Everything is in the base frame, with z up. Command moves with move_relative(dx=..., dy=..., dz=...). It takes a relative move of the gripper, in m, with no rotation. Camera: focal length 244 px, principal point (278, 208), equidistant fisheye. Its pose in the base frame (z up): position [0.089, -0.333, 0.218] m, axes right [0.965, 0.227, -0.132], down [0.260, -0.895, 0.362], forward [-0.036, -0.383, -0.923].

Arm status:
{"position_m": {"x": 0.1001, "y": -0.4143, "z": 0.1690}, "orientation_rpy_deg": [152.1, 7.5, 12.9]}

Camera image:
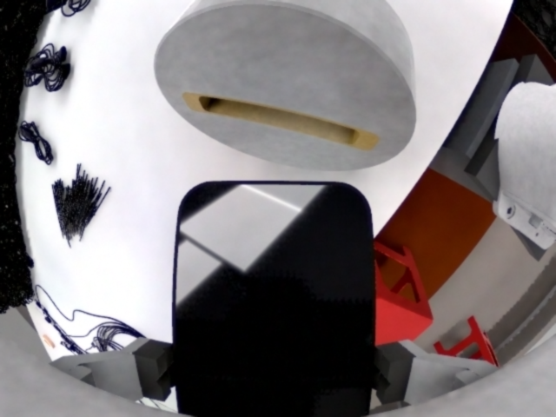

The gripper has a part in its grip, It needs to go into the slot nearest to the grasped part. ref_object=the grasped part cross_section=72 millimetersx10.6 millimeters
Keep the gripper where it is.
move_relative(dx=0.0000, dy=0.0000, dz=0.0000)
